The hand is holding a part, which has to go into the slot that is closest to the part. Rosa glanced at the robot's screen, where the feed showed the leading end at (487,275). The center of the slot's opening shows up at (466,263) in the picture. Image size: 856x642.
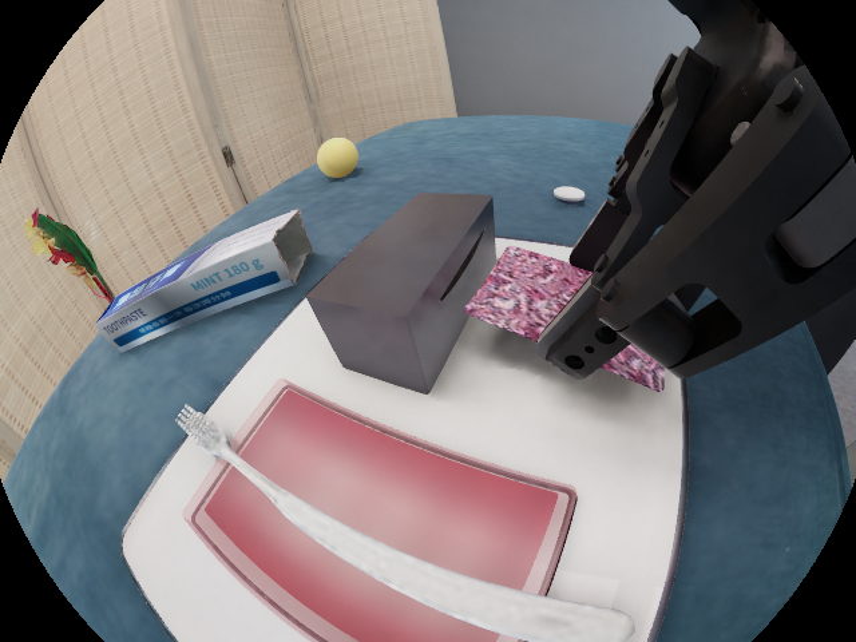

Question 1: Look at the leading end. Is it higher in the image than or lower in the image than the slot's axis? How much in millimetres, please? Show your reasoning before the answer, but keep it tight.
Leading end at (487,275), slot at (466,263)
Gap along the axis ≈ 9.9 mm
Pushed straight in, it lands at (466,272)
Its miss has a component of 9.3 px down in the image
Scale that way ≈ 2.21 px/mm
Offset = 9.3 / 2.21 = 4.2 mm
=> Lower, 4.2 mm

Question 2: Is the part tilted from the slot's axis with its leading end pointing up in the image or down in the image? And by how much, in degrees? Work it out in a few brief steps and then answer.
Leading end at (487,275)
30 mm back along its center line: (551,297)
If it were straight, that would be at (554,286)
The difference has a component of 11.8 px down in the image
At about 2.36 px/mm, that's 11.8 / 2.36 = 5.0 mm
Its back end leans asin(5.0 / 30) = 10° that way, so its leading end points up in the image
=> Up, 10°

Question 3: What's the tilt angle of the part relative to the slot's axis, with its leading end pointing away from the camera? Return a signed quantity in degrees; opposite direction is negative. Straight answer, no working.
0

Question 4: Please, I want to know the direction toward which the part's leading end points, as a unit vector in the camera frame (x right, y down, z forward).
[-0.86, -0.34, 0.37]
